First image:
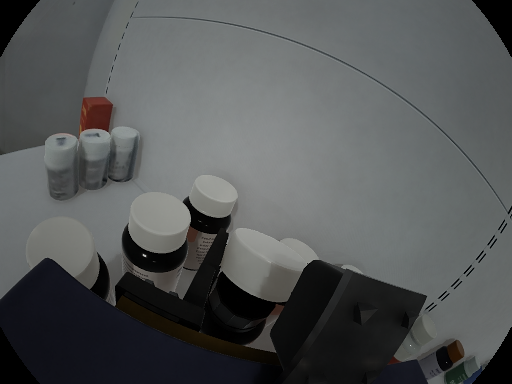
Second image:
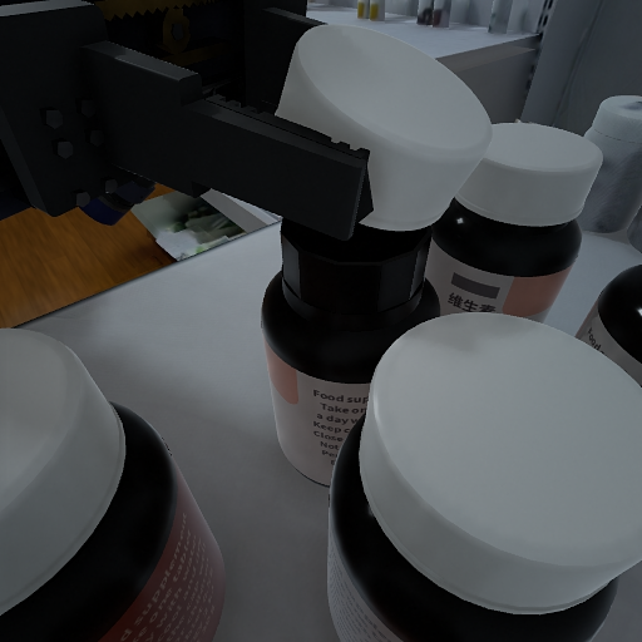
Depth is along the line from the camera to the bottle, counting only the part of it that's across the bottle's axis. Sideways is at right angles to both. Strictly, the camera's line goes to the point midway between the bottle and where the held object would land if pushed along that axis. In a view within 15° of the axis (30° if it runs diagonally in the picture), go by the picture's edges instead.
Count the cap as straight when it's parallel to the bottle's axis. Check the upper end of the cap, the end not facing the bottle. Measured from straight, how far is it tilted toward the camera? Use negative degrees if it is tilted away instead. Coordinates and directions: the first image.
-22°

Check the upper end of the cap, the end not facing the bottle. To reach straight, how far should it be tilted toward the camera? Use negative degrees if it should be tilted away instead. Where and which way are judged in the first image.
22°

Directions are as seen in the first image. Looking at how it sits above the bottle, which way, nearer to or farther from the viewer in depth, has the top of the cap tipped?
Away from the viewer

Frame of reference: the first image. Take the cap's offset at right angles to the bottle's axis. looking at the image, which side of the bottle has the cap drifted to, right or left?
left
